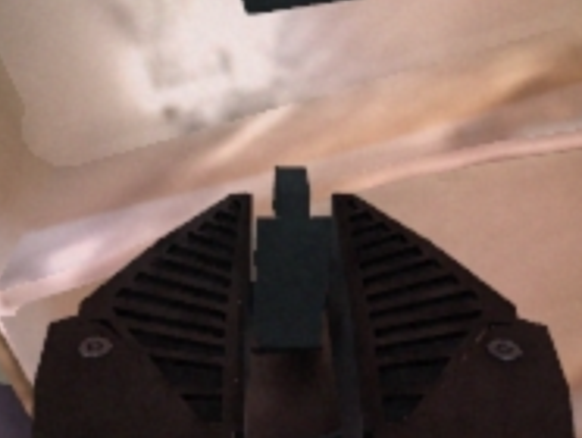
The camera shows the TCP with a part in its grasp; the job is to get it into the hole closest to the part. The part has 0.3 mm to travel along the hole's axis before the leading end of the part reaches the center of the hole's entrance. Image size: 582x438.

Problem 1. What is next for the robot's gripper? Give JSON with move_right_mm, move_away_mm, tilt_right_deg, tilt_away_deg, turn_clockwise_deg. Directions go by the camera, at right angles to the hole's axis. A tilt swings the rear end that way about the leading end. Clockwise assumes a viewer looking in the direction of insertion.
{"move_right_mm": -0.1, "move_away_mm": -0.2, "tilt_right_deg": -10, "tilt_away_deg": 2, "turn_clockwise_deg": 0}
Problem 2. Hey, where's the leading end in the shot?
(287, 347)
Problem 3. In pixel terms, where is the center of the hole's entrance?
(286, 349)
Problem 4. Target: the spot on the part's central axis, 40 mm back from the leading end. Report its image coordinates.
(294, 176)
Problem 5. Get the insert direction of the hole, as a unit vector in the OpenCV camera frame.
[0.15, 0.85, 0.50]
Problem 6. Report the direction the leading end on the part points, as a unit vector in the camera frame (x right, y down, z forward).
[-0.02, 0.85, 0.52]
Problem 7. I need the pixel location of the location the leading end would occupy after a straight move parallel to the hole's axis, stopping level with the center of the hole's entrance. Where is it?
(287, 348)
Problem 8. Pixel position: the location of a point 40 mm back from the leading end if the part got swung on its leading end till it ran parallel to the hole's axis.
(257, 177)
